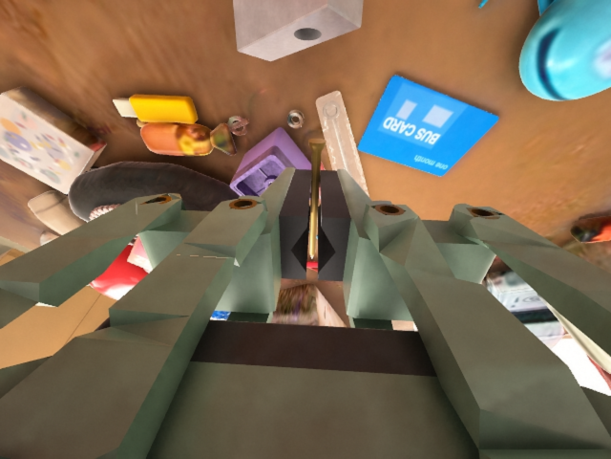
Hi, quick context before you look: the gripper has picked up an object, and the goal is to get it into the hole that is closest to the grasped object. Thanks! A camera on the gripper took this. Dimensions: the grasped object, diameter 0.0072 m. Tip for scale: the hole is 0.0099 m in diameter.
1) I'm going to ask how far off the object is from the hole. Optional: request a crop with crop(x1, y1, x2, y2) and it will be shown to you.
crop(150, 0, 430, 280)
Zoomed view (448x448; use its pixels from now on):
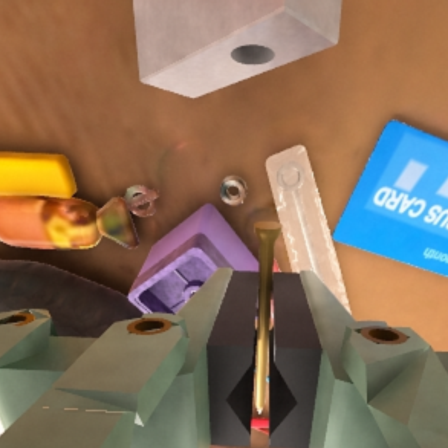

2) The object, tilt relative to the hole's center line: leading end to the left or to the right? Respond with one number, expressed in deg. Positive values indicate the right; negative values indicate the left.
1

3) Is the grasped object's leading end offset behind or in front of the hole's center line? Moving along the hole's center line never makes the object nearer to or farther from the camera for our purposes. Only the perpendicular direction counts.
in front

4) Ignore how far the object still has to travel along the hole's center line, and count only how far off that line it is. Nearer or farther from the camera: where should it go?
farther

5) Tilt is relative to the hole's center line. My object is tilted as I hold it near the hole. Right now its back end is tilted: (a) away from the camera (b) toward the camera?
a

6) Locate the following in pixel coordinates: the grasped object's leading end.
(267, 225)

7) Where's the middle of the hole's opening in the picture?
(252, 55)

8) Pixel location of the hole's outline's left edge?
(230, 55)

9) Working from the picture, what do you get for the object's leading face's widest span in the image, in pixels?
28

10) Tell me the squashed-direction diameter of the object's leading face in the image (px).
8

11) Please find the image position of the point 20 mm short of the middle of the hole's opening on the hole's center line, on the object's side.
(251, 158)

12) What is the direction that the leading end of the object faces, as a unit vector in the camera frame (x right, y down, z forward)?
[0.01, -0.79, -0.61]

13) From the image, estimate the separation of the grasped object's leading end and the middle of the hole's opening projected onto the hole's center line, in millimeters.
35

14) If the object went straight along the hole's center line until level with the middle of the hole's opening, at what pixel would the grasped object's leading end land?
(273, 48)

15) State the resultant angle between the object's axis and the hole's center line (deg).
16
